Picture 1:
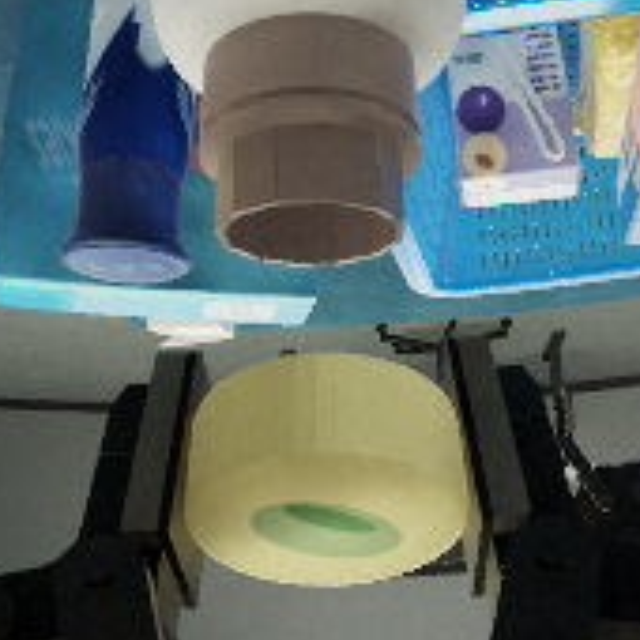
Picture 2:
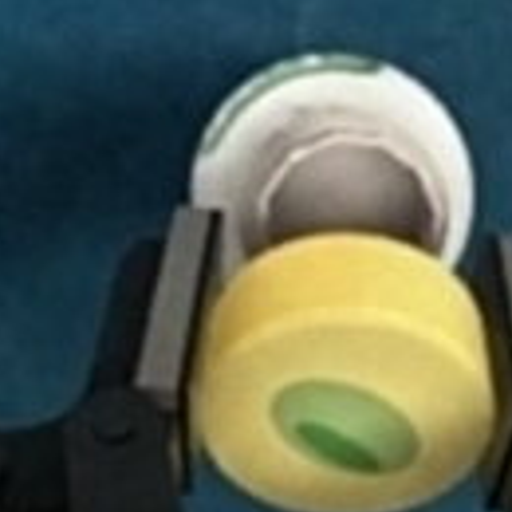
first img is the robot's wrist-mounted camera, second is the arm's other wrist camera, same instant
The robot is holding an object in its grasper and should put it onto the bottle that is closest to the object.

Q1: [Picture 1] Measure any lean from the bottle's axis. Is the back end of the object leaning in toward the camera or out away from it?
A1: toward

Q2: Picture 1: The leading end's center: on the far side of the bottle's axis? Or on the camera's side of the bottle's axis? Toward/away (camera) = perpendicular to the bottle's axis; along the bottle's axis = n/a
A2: Camera's side

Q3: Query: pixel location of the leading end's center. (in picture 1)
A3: (325, 430)

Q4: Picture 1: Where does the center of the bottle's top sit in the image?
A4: (311, 236)

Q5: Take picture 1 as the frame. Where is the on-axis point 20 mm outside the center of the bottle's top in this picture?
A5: (312, 344)

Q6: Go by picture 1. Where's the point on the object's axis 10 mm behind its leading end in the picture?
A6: (326, 485)

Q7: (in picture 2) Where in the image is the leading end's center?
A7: (345, 340)

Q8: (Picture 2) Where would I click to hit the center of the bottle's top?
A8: (349, 228)

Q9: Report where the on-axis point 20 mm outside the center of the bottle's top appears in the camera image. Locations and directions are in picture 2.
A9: (359, 245)

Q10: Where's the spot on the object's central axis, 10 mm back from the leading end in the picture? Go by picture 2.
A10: (345, 388)

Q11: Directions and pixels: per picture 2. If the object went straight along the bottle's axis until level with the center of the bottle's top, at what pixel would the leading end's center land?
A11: (330, 290)

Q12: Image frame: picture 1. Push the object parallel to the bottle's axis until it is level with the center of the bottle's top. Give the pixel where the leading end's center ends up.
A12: (321, 211)
